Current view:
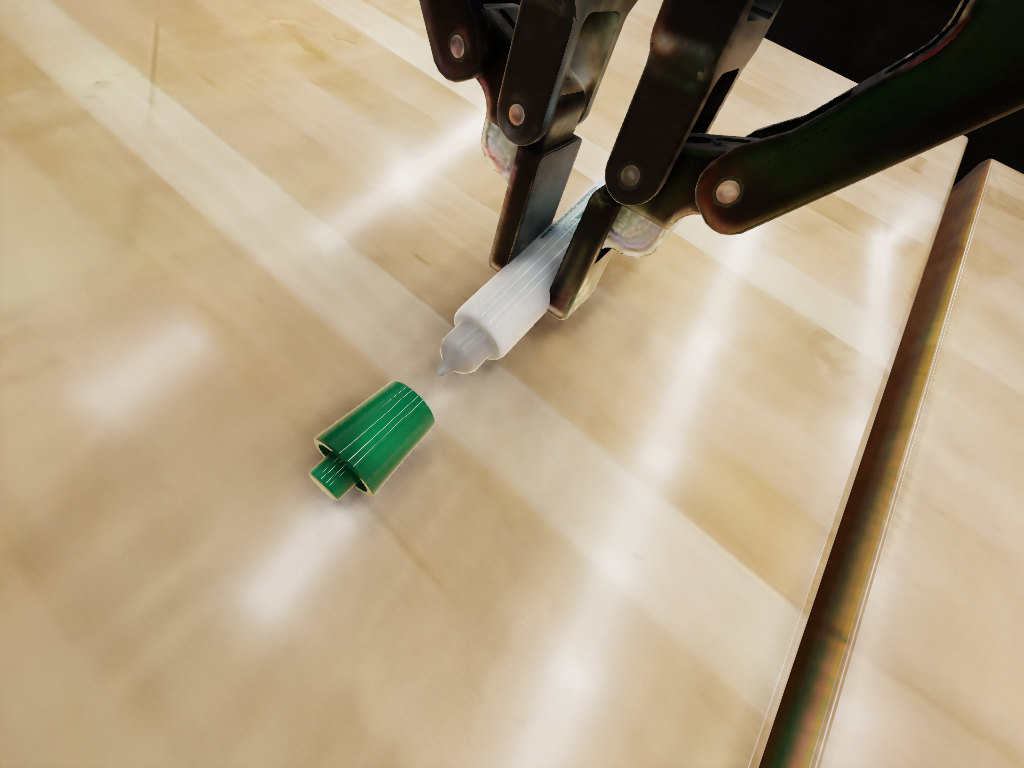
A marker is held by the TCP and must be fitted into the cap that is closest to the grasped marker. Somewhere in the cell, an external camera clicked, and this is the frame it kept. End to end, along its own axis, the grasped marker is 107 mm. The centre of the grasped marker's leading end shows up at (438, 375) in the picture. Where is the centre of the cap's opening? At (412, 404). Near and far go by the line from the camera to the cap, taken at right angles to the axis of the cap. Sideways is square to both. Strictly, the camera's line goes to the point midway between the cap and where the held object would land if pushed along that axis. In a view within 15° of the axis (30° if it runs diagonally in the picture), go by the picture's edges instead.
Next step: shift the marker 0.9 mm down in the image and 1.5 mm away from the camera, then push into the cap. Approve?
No. Tilt the marker's rear end 6 deg away from the camera, pivoting on its leading end. Then make that move, and slide it straight in.
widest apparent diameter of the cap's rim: 56 px
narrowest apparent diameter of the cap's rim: 19 px
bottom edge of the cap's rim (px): (431, 424)
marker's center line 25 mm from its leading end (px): (498, 315)
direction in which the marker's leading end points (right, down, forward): [-0.61, 0.68, -0.41]
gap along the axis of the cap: 9.6 mm
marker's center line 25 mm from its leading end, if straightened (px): (497, 321)
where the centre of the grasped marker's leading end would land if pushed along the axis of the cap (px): (411, 400)
